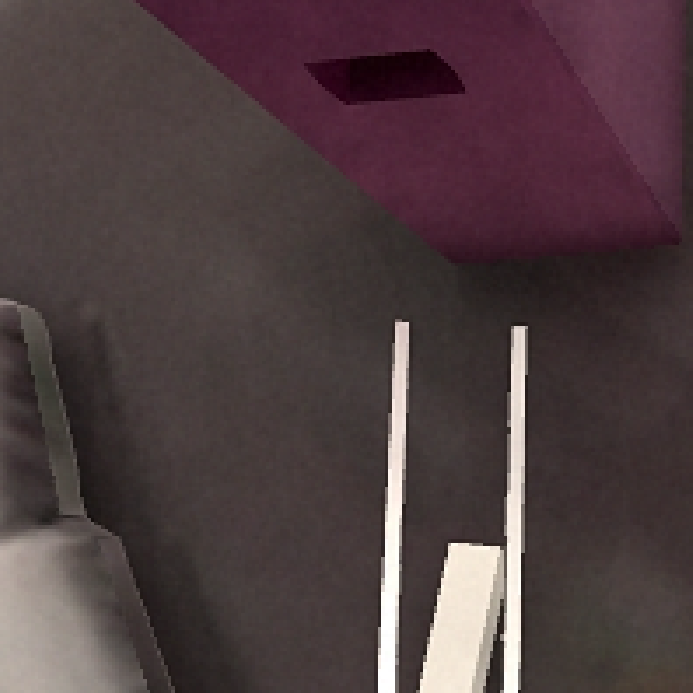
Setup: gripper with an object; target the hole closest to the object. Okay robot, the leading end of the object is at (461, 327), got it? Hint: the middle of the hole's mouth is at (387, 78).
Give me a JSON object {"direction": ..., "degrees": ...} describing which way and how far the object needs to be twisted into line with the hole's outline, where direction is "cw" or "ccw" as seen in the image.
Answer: {"direction": "ccw", "degrees": 20}
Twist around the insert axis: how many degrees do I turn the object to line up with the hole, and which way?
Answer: 20°, counterclockwise
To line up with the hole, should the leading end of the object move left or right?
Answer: Left
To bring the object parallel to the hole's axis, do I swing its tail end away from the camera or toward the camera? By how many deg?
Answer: Away, 14°
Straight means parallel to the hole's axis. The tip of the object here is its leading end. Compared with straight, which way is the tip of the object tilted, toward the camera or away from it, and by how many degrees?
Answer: Away from the camera, 14°
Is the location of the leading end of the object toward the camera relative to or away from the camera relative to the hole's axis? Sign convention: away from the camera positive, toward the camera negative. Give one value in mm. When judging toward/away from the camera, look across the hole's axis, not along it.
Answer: 0
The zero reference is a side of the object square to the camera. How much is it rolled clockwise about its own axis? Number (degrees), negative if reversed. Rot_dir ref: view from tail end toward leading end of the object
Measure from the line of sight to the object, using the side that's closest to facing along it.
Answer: 0
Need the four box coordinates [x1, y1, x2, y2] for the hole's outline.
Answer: [298, 49, 472, 105]
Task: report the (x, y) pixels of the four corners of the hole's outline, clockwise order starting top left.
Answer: (298, 63), (436, 49), (472, 92), (342, 105)
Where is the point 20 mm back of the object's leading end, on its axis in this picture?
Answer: (452, 607)
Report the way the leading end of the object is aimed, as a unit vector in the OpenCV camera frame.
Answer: [0.01, -0.92, 0.38]
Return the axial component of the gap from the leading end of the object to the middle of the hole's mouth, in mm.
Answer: 18 mm
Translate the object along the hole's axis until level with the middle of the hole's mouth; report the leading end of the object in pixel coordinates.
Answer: (469, 85)
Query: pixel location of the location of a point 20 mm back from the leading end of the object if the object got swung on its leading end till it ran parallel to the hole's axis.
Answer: (450, 619)
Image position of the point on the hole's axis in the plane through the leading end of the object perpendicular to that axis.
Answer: (376, 322)
